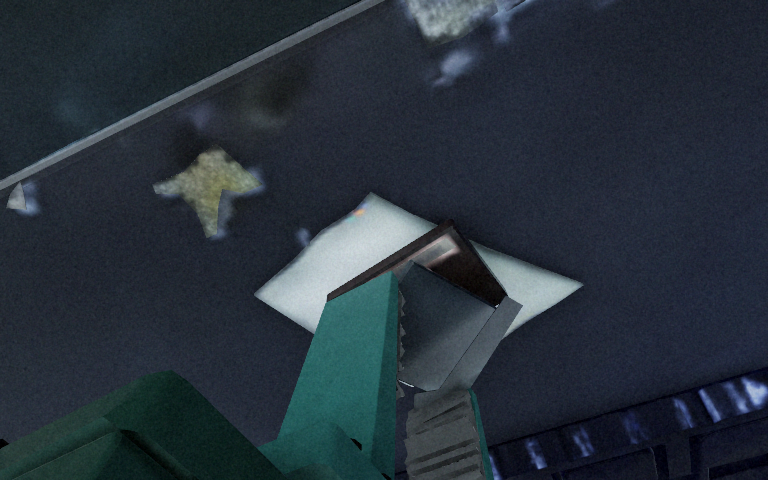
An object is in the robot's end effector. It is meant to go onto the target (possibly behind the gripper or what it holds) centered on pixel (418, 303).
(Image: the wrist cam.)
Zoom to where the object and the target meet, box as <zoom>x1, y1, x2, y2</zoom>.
<zoom>280, 120, 590, 430</zoom>
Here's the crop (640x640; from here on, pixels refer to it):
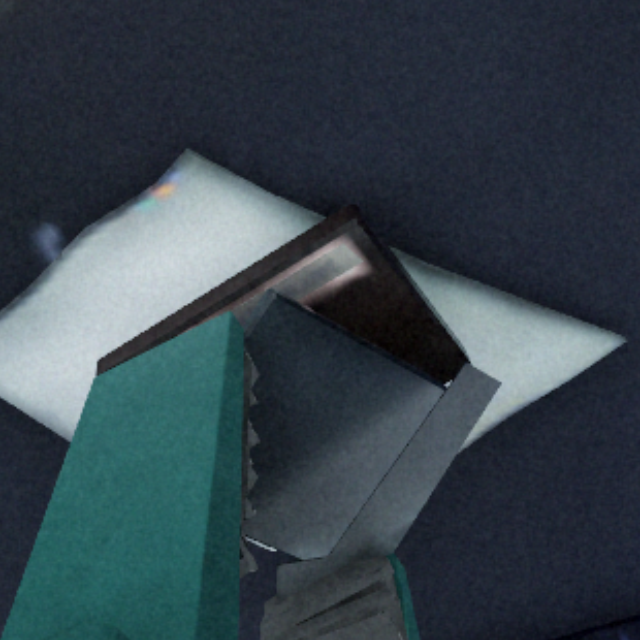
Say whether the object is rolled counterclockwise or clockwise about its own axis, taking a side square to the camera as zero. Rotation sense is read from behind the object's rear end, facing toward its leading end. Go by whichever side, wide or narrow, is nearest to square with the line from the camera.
counterclockwise
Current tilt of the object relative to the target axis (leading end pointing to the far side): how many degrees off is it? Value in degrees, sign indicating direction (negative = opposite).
13
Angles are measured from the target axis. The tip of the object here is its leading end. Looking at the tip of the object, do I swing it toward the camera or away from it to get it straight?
Toward
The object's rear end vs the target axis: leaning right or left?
right
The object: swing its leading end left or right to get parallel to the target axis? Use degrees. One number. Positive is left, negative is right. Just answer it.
-11
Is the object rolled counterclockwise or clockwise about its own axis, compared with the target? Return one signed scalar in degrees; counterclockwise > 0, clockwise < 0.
19
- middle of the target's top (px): (285, 377)
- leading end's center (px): (293, 430)
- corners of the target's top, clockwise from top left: (90, 384), (359, 218), (477, 371), (226, 505)
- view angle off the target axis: 42°
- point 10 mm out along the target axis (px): (292, 418)
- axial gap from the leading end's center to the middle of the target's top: 13.3 mm
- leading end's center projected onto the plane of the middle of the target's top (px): (284, 375)
